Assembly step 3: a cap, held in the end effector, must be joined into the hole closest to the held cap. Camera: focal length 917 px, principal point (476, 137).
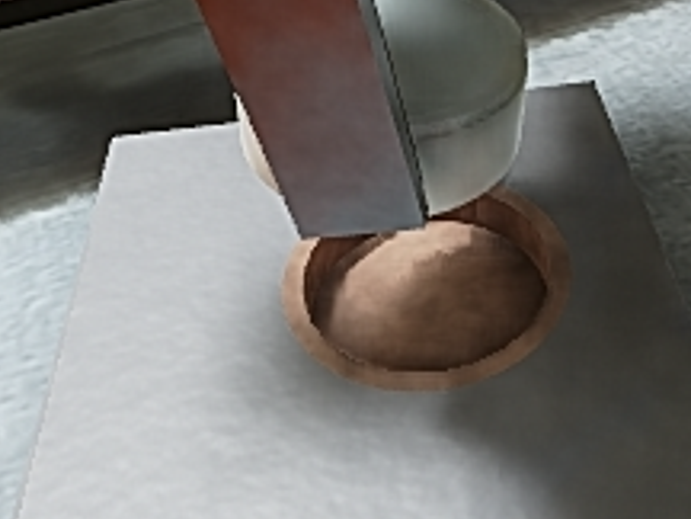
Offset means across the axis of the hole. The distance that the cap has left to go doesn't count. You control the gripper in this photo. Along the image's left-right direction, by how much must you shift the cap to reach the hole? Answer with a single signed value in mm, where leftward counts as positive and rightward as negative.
-4.2 mm
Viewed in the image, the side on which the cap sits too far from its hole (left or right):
Left
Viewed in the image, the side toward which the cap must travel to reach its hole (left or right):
Right
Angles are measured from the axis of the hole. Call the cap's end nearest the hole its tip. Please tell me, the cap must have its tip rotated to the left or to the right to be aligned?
To the right.
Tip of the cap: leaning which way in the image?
Left
